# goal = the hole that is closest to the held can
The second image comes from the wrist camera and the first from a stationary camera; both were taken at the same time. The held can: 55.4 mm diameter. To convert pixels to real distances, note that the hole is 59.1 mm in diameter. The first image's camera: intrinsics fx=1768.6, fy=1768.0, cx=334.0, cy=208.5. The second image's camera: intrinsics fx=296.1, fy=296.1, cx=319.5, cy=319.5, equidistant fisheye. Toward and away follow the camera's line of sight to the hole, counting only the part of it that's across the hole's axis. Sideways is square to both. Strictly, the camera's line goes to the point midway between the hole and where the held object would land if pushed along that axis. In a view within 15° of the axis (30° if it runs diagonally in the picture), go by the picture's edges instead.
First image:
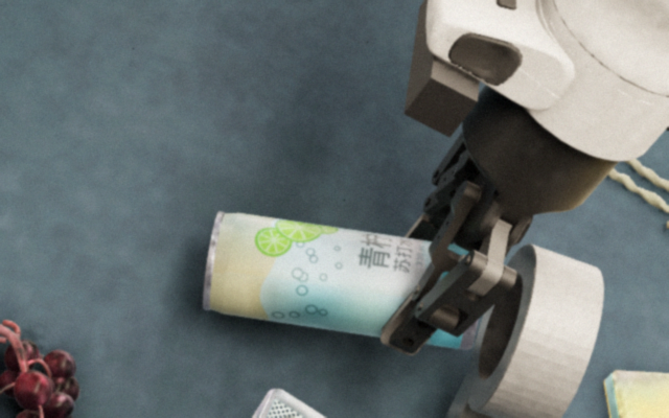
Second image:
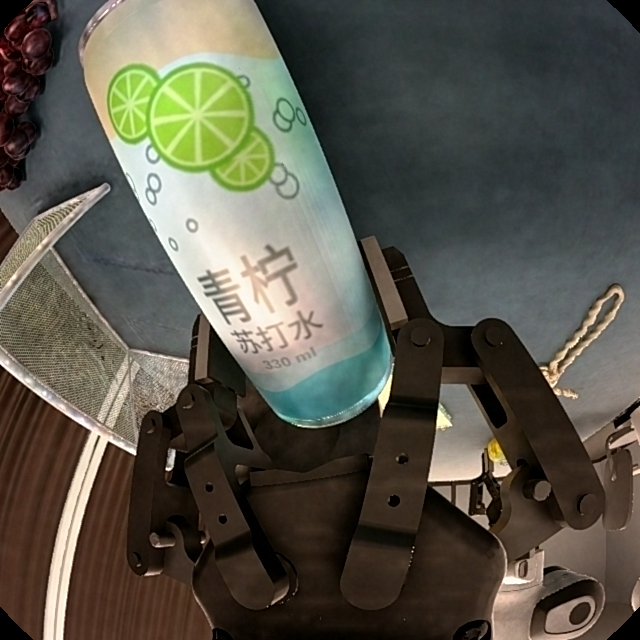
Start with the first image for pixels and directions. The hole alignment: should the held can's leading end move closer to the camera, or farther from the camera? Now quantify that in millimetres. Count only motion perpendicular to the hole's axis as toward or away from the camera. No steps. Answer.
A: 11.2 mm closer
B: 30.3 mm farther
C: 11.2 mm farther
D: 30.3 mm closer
D
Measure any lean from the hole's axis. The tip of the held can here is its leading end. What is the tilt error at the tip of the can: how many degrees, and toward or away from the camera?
8° toward the camera
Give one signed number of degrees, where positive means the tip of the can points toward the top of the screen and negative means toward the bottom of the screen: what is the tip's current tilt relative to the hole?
11
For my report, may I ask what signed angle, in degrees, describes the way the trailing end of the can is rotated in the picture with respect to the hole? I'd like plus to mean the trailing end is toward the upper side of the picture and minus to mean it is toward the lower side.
-11°
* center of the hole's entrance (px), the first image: (500, 326)
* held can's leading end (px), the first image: (477, 300)
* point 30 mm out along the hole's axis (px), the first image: (447, 308)
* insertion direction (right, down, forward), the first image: [0.94, 0.33, 0.12]
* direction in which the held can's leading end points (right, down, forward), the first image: [0.99, 0.15, -0.02]
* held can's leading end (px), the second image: (329, 374)
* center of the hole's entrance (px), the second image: (277, 424)
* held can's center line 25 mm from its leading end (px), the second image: (306, 330)
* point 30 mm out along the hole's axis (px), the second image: (242, 395)
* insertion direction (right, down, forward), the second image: [0.33, 0.63, 0.70]
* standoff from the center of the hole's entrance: 9.1 mm
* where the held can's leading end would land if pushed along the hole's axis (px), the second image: (335, 384)
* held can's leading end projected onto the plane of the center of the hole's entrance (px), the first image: (493, 305)
